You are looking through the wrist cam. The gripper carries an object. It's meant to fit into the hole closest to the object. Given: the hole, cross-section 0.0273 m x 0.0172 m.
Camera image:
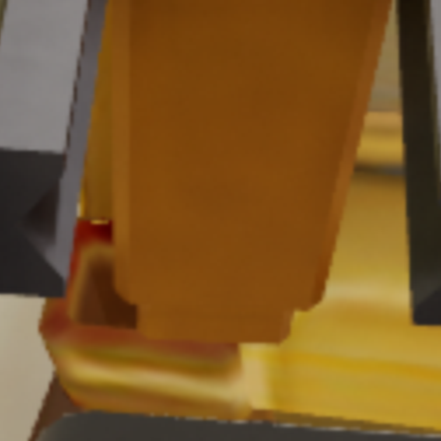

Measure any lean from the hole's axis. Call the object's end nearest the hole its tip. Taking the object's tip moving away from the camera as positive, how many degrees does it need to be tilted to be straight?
-2°
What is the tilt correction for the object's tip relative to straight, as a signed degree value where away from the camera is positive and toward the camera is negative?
-2°
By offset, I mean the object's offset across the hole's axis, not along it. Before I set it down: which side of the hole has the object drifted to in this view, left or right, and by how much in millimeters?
Right, 10.9 millimeters
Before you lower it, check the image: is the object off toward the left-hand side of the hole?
No
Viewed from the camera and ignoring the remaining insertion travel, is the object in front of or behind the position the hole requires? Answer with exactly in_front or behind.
in_front
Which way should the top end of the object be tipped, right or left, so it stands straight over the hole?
It should be tipped left.
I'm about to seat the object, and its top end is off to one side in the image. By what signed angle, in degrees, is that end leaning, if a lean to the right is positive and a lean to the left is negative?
8°
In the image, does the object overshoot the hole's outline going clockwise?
No.
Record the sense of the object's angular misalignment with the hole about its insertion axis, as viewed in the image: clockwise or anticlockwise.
anticlockwise
